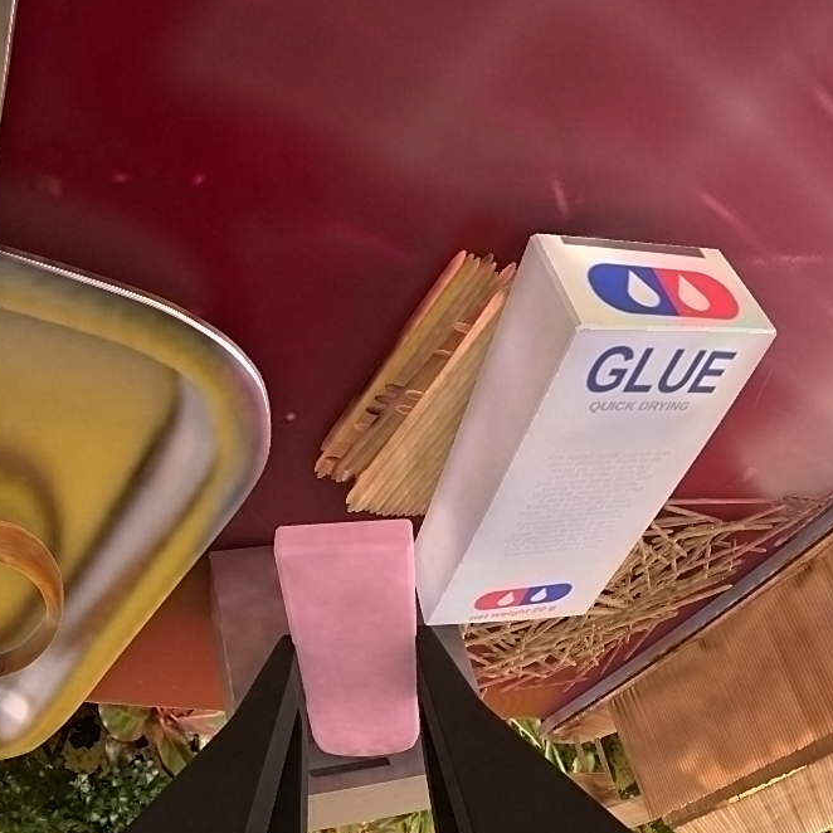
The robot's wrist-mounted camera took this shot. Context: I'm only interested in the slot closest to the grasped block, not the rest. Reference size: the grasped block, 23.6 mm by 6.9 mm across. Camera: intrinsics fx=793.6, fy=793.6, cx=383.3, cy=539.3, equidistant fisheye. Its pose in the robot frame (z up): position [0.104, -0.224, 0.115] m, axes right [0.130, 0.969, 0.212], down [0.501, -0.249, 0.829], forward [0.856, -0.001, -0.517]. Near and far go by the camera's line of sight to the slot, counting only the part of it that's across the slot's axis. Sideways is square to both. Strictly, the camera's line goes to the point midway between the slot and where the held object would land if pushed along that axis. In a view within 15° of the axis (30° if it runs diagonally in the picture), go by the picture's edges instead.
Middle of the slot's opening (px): (357, 753)
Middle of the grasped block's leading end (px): (368, 745)
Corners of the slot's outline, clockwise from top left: (302, 745), (404, 728), (412, 760), (309, 778)
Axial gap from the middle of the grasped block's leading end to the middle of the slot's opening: 4.2 mm
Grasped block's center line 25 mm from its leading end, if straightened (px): (387, 706)
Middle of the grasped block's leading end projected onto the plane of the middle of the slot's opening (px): (365, 751)
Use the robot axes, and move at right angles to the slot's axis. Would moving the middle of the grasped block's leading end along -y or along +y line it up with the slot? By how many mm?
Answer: 1.9 mm -y
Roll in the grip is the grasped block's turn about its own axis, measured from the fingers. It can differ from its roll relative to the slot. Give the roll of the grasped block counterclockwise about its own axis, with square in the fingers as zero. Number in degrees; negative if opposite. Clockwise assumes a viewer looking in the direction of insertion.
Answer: -1.7
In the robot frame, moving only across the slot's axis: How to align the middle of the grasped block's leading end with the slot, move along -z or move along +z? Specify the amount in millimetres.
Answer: 0.2 mm +z
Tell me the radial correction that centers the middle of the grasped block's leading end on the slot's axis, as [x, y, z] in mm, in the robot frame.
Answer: [-0.6, -1.9, 0.2]
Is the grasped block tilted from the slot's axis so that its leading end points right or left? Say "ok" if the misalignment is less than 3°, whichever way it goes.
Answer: Right
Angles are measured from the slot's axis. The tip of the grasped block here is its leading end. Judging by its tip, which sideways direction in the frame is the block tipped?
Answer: Right
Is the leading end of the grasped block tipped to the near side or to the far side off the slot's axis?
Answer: Near side
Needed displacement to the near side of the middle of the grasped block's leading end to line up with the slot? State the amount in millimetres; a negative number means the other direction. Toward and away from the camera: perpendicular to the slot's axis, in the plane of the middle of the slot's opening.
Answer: +1.3
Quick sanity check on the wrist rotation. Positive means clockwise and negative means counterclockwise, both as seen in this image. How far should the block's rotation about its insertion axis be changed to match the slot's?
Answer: -12.7°
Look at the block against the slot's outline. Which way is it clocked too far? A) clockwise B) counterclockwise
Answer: A
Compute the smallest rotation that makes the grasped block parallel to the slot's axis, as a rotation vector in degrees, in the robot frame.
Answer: [5, 15, -10]
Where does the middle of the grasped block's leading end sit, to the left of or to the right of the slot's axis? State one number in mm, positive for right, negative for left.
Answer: +1.5
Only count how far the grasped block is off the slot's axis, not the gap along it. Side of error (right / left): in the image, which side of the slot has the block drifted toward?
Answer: Right
